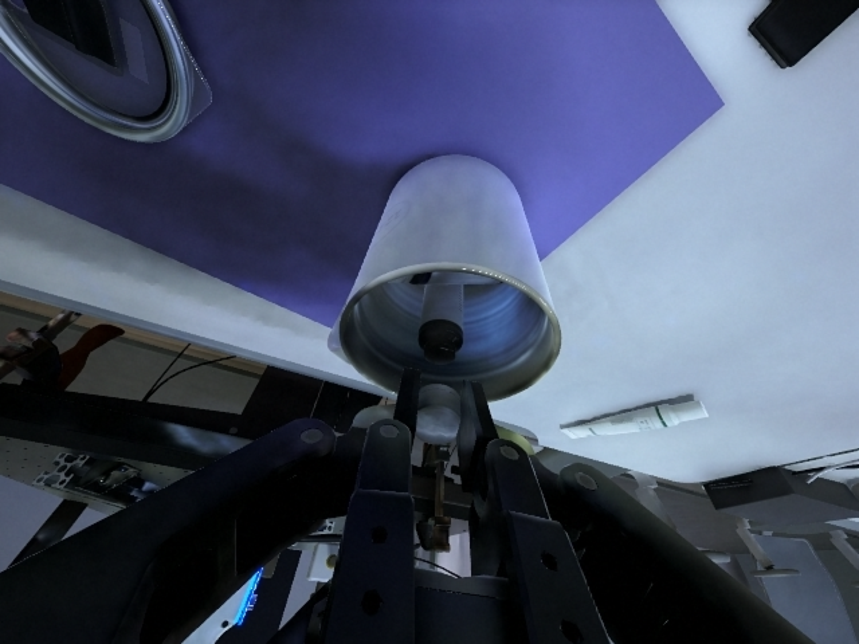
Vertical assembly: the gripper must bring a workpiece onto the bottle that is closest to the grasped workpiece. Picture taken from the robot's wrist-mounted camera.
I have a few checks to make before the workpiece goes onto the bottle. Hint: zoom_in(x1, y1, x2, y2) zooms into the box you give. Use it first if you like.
zoom_in(370, 320, 520, 470)
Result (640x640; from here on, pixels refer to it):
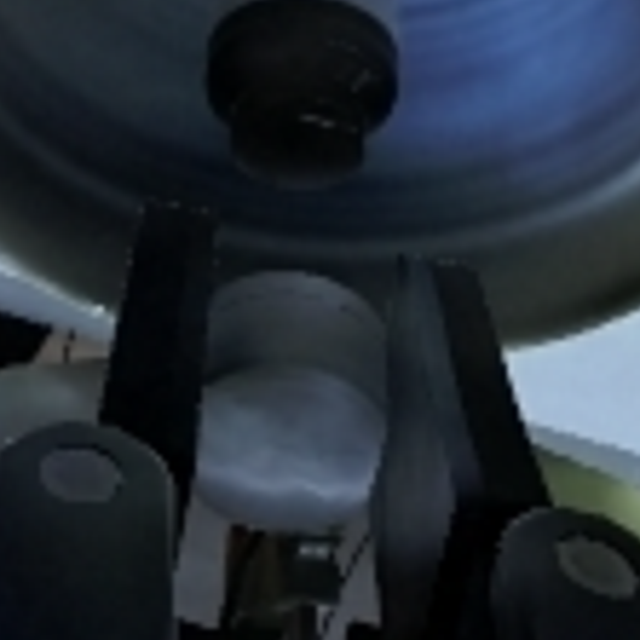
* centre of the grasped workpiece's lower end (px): (285, 354)
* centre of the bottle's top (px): (296, 150)
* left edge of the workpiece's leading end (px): (180, 347)
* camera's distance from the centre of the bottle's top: 14.7 cm
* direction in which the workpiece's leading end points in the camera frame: [0.04, -0.43, 0.90]
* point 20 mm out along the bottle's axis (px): (285, 301)
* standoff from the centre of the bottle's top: 27.0 mm
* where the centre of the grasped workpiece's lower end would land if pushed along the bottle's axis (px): (299, 141)
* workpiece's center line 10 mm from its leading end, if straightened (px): (278, 449)

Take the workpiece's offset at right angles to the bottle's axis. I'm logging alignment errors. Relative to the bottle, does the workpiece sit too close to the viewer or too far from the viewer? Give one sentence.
It sits too close to the viewer.

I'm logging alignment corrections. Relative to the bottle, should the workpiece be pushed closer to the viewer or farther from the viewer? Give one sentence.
It should be pushed farther from the viewer.

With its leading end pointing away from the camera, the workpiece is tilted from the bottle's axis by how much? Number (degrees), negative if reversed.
21

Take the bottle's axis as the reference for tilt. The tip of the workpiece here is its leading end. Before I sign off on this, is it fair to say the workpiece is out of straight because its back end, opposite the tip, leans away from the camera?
No

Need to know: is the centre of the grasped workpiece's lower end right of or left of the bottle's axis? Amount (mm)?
0.3 mm right
